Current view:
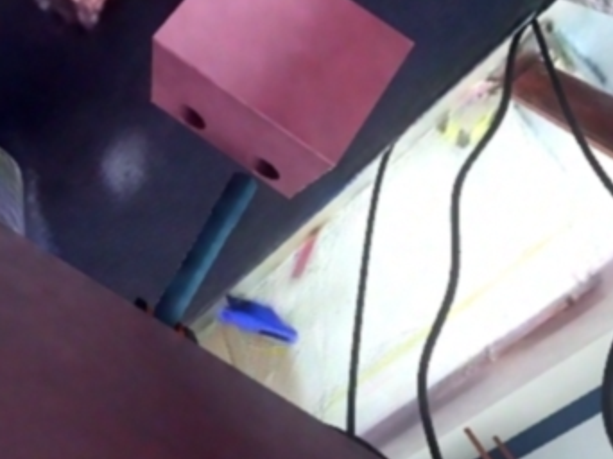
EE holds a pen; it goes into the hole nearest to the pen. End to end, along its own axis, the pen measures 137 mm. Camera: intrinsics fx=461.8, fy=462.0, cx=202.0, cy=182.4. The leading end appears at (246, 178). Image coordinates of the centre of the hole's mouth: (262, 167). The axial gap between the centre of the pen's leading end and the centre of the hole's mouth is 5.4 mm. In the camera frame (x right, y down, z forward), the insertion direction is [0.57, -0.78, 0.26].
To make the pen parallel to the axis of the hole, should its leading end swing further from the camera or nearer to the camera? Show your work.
If it were straight, the pen would be seen about 71° from end-on
It's seen about 66° from end-on
Its tail end leans 71 - 66 = 5° nearer to the camera, so its leading end points further from the camera
Answer: nearer

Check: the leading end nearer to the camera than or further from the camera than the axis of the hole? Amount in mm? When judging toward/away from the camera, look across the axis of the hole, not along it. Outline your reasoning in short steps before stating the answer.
Leading end at (246, 178), hole at (262, 167)
Gap along the axis ≈ 5.4 mm
Pushed straight in, it lands at (253, 168)
Its miss has a component of 5.6 px further from the camera
Scale that way ≈ 0.9 px/mm
Offset = 5.6 / 0.9 = 6.2 mm
Answer: 6.2 mm further

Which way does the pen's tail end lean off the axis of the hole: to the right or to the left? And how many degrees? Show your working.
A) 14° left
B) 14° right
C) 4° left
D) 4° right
Leading end at (246, 178)
50 mm back along its center line: (181, 287)
If it were straight, that would be at (172, 282)
The difference has a component of 10.3 px to the right
At about 2.74 px/mm, that's 10.3 / 2.74 = 3.8 mm
Its tail end leans asin(3.8 / 50) = 4° that way, so its leading end points to the left
Answer: D

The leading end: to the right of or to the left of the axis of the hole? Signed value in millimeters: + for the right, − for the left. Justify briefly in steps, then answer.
Leading end at (246, 178), hole at (262, 167)
Gap along the axis ≈ 5.4 mm
Pushed straight in, it lands at (253, 168)
Its miss has a component of 7.1 px to the left
Scale that way ≈ 2.54 px/mm
Offset = 7.1 / 2.54 = 2.8 mm
Answer: -2.8
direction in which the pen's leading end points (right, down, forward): [0.50, -0.79, 0.35]
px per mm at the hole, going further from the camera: 0.9
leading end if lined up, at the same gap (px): (255, 178)
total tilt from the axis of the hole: 7°
